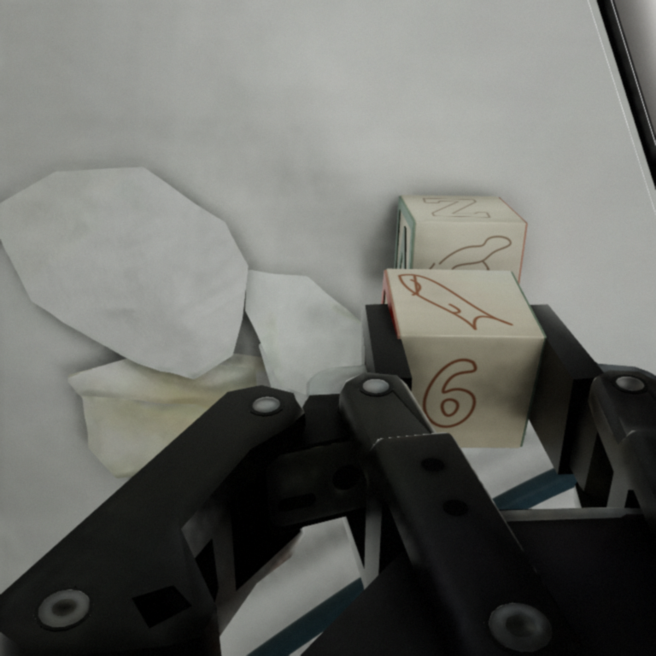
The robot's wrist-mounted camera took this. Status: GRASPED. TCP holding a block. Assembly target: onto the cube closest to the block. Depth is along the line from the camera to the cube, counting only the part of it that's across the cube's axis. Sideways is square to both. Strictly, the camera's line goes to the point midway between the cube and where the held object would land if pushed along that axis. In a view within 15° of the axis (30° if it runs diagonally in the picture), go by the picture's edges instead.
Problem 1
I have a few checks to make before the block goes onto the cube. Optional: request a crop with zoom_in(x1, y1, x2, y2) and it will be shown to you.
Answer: zoom_in(240, 150, 620, 530)
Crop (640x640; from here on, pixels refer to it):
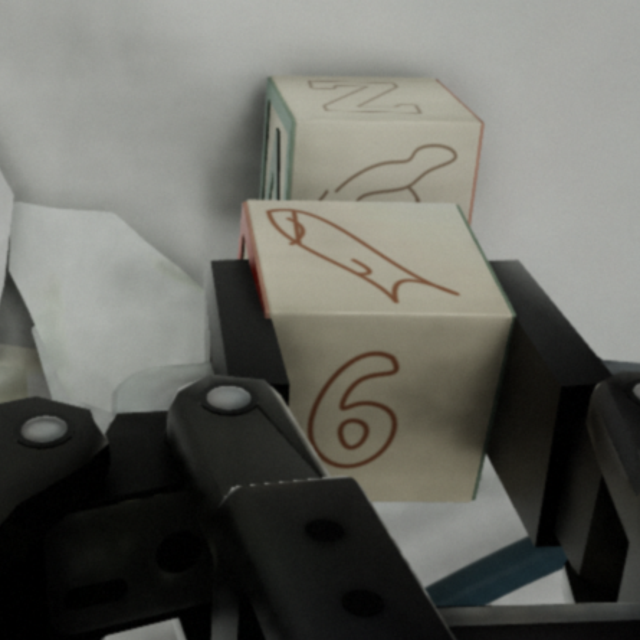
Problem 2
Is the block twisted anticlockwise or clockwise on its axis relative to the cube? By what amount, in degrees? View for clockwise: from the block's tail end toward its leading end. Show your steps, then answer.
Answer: Across its leading end, its midline runs from [234, 289] to [441, 292]
Matched to the cube, that would run from [234, 289] to [441, 291]
So it's rolled about 0°
=> 0 degrees
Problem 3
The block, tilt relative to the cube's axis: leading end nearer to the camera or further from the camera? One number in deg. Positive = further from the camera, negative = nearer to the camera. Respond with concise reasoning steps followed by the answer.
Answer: Leading end at [338, 290]
20 mm back along its center line: [362, 369]
If it were straight, that would be at [366, 350]
The difference has a component of 15.3 px further from the camera
At about 6.69 px/mm, that's 15.3 / 6.69 = 2.3 mm
Its tail end leans asin(2.3 / 20) = 7° that way, so its leading end points nearer to the camera
=> -7
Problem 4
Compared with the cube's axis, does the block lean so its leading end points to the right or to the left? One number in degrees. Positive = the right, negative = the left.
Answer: 5
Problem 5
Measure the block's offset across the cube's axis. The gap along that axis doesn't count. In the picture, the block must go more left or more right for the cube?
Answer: More right
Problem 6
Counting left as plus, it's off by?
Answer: 11.3 mm
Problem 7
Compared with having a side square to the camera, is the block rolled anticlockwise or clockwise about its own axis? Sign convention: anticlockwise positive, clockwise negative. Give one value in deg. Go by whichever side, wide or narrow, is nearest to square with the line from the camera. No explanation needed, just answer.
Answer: -21
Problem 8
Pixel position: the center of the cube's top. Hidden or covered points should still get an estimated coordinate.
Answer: [379, 210]
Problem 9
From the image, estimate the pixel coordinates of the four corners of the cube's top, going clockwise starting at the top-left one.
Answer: [291, 118], [486, 121], [462, 296], [278, 295]
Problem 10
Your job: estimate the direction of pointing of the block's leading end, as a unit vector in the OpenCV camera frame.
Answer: [-0.03, -0.53, 0.85]
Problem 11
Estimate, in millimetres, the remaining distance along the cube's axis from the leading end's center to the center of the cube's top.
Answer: 21.6 mm
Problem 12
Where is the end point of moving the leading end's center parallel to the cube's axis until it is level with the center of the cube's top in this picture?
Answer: [314, 237]
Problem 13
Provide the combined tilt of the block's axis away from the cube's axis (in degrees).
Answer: 8
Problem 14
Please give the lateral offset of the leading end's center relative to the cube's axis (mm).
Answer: 11.3
